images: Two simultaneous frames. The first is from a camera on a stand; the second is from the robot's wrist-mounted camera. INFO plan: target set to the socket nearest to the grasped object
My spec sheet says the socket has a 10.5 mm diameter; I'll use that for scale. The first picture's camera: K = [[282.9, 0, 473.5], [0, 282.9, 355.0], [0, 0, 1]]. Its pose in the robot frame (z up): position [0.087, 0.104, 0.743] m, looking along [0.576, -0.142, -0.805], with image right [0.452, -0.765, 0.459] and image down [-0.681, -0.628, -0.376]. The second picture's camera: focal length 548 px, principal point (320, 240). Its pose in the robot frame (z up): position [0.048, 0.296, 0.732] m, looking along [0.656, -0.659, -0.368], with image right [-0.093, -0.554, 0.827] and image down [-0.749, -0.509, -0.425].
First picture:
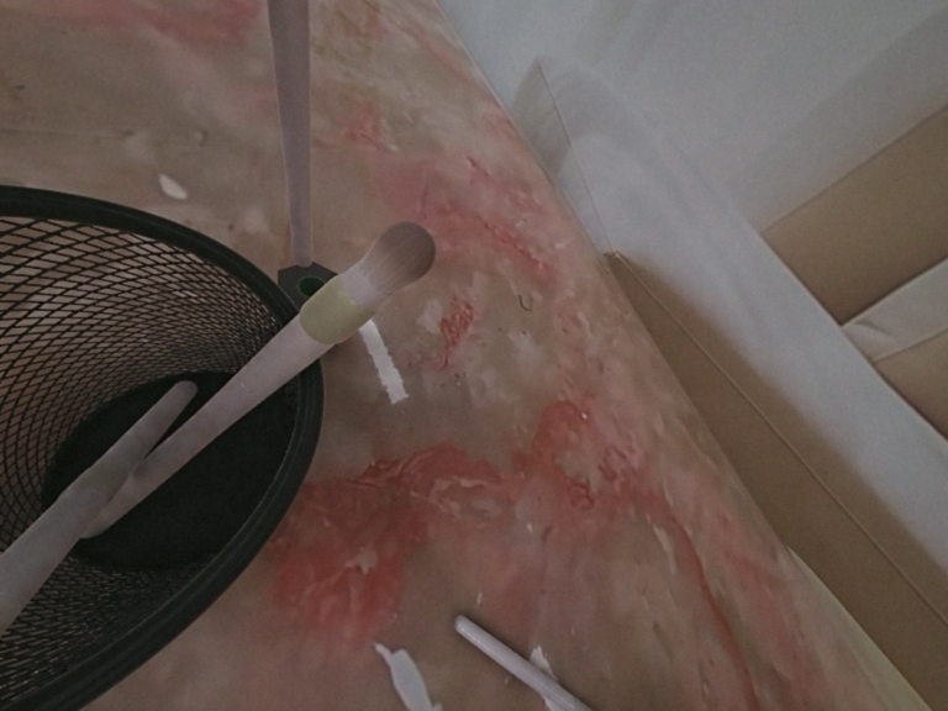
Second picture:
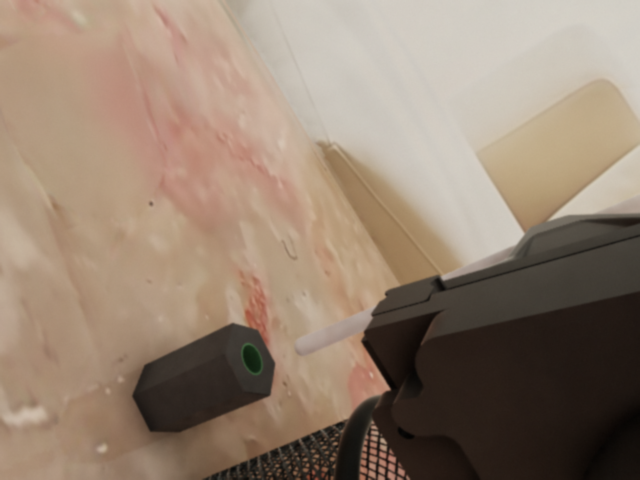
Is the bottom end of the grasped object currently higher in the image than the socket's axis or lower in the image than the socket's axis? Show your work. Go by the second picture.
Leading end at (295, 349), socket at (252, 358)
Gap along the axis ≈ 19.1 mm
Pushed straight in, it lands at (251, 368)
Its miss has a component of 8.9 px toward the bottom of the picture
Scale that way ≈ 2.86 px/mm
Offset = 8.9 / 2.86 = 3.1 mm
So: lower
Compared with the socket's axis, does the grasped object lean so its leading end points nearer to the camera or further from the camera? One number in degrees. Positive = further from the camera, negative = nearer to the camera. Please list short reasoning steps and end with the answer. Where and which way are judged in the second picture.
If it were straight, the grasped object would be seen about 61° from end-on
It's seen about 61° from end-on
Its back end leans 61 - 61 = 0°
So: 0
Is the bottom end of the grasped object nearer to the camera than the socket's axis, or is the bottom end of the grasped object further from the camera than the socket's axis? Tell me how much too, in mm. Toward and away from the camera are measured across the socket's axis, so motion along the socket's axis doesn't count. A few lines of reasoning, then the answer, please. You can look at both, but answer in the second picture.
The second picture: leading end at (295, 349), socket at (252, 358)
The first picture: leading end at (303, 263), socket at (312, 287)
Let g be the gap along the axis, d the offset away from the second picture's camera, and s the offset downward in the second picture
s ≈ 3.1 mm
In the second picture it looks 14.5 mm out along the axis: 0.84 g + 0.55 d - 0.01 s = 14.5
In the first picture it looks -3.1 mm across the axis (right is positive): 0.99 d - 0.13 s = -3.1
Solving: g = 19.1 mm, d = -2.7 mm
So: nearer, 2.7 mm
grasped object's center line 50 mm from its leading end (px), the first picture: (295, 126)
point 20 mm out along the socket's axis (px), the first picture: (312, 257)
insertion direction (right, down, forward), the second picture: [-0.83, 0.42, 0.37]
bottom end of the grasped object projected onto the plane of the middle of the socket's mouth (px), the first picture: (304, 291)
